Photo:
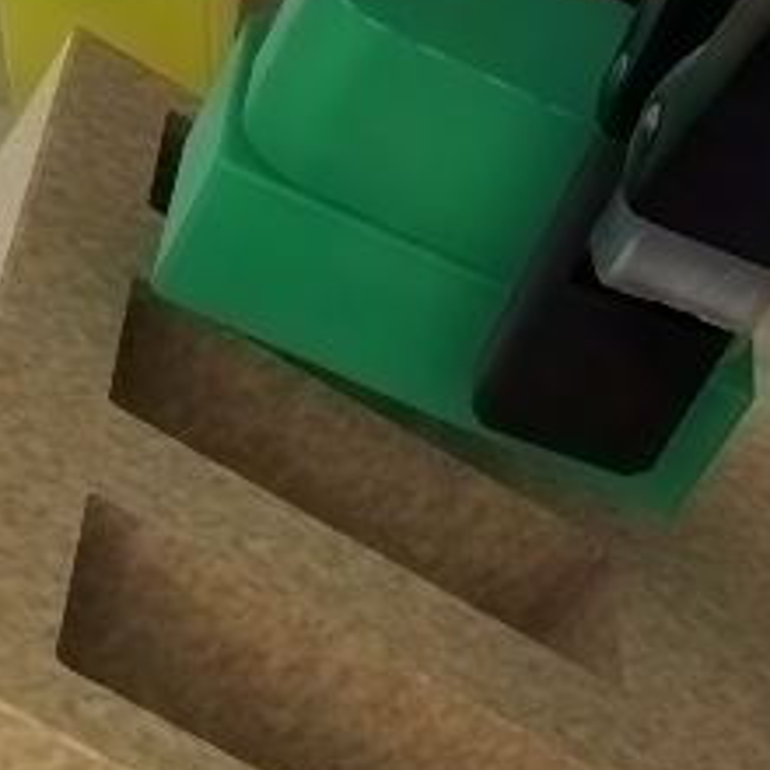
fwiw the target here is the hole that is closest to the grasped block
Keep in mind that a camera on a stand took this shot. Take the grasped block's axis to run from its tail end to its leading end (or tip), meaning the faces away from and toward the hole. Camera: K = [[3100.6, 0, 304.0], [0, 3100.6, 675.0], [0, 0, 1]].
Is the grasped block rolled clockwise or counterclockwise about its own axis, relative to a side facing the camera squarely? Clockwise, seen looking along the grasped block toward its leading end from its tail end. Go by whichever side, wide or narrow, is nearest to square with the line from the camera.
counterclockwise

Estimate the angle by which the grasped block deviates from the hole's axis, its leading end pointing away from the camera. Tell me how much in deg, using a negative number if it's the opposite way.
12

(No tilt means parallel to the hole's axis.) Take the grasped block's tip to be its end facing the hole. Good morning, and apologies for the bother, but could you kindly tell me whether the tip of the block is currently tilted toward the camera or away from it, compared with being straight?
Away

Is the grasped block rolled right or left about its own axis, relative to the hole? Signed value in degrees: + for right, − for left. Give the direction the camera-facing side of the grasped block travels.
2

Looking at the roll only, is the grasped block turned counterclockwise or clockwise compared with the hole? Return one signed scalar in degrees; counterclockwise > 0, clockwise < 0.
2

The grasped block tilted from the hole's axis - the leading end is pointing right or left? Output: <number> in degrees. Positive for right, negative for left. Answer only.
3

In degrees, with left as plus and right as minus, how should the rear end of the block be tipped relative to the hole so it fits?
-3°

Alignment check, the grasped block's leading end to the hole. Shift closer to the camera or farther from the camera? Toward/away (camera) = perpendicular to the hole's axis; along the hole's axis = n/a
closer
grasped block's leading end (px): [425, 327]
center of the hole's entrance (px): [374, 478]
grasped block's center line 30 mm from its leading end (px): [551, 118]
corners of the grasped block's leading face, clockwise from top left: [185, 137], [675, 357], [673, 522], [147, 293]
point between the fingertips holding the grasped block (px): [552, 335]
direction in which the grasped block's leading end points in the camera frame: [-0.41, 0.66, 0.63]
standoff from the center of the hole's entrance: 12.0 mm
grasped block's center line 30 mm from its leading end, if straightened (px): [577, 109]
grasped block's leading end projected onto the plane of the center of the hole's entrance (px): [368, 409]
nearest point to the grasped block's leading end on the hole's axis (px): [434, 394]
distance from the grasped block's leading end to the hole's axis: 16.0 mm
